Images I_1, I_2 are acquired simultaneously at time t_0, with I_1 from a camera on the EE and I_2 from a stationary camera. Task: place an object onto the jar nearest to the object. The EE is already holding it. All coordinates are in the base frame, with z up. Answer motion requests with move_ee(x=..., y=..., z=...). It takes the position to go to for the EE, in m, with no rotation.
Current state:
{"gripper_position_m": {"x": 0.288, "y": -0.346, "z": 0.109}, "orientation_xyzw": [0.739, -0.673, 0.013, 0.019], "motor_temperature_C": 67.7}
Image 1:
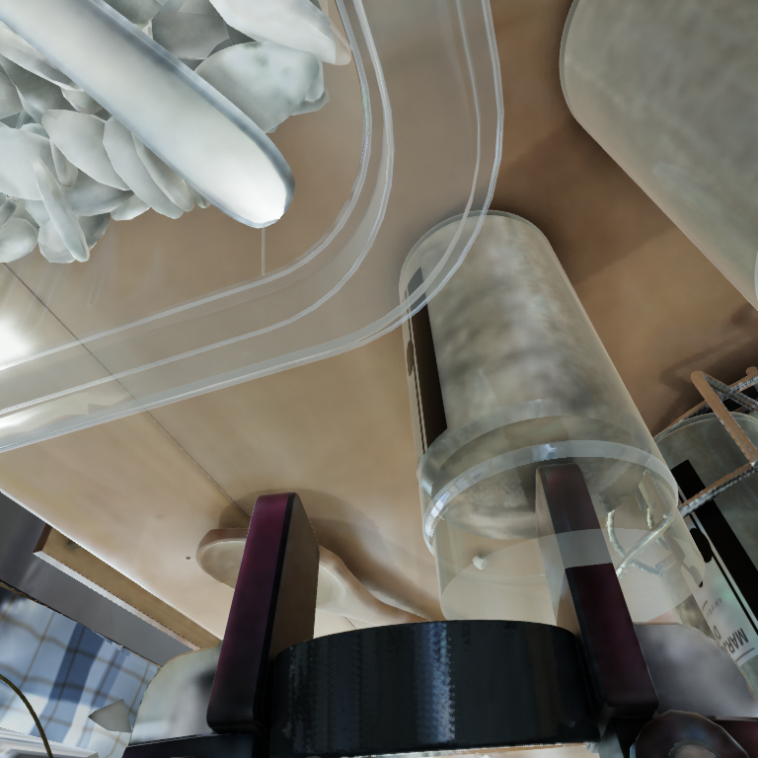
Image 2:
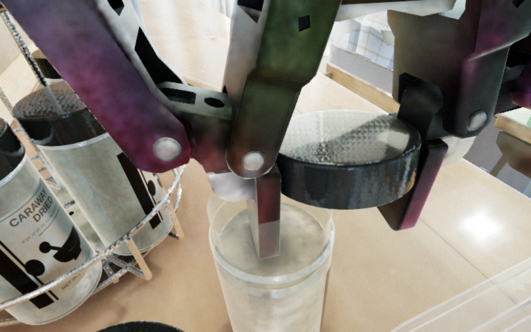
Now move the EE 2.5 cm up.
move_ee(x=0.288, y=-0.346, z=0.134)
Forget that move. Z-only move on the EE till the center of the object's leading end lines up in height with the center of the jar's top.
move_ee(x=0.288, y=-0.346, z=0.104)
